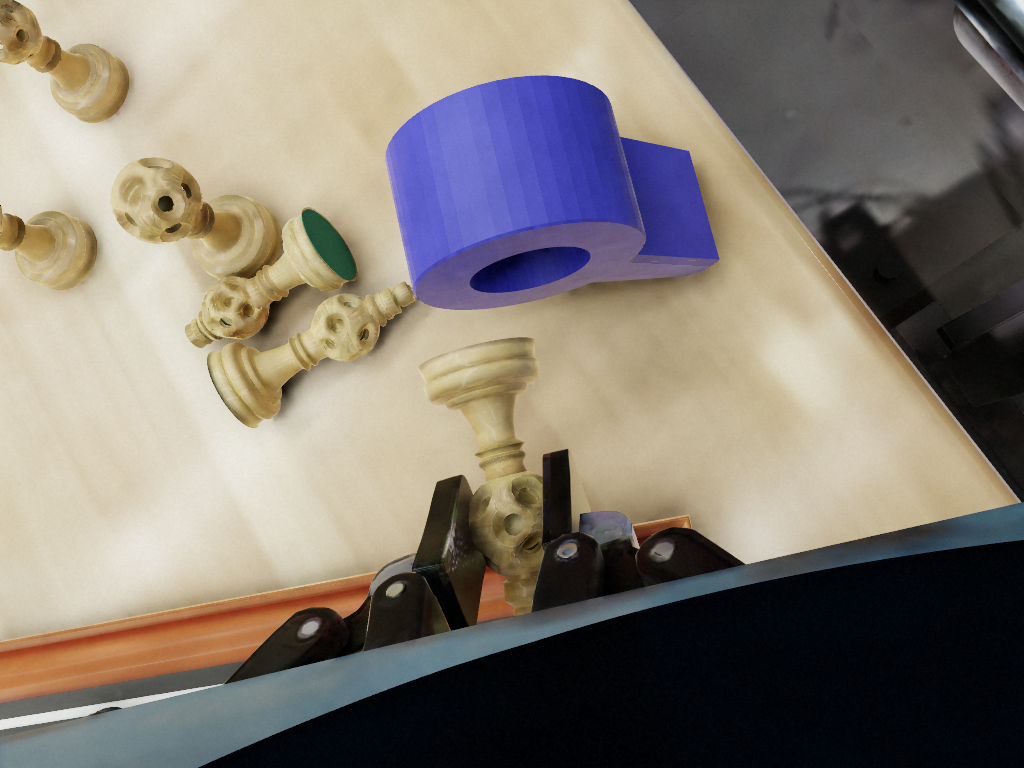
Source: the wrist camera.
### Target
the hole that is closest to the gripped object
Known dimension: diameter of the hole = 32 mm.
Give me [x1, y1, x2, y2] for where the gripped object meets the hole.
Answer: [180, 140, 750, 710]
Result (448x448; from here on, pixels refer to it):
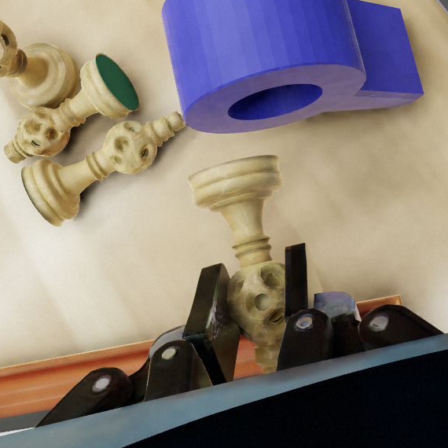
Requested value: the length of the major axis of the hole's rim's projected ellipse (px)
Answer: 97 px
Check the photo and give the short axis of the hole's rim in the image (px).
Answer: 29 px
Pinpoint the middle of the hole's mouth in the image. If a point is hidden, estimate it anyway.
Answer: [275, 103]
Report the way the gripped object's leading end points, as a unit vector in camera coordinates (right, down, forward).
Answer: [-0.24, -0.96, 0.13]
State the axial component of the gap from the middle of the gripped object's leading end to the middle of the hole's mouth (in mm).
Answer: 18 mm
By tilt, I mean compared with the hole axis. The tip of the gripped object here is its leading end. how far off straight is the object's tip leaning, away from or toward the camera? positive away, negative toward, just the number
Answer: -2°
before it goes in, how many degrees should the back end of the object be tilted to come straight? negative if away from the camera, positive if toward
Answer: +2°
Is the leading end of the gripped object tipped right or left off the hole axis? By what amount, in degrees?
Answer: Left, 1°
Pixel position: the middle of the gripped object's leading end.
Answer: [233, 169]
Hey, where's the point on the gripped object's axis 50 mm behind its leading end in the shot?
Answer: [270, 319]
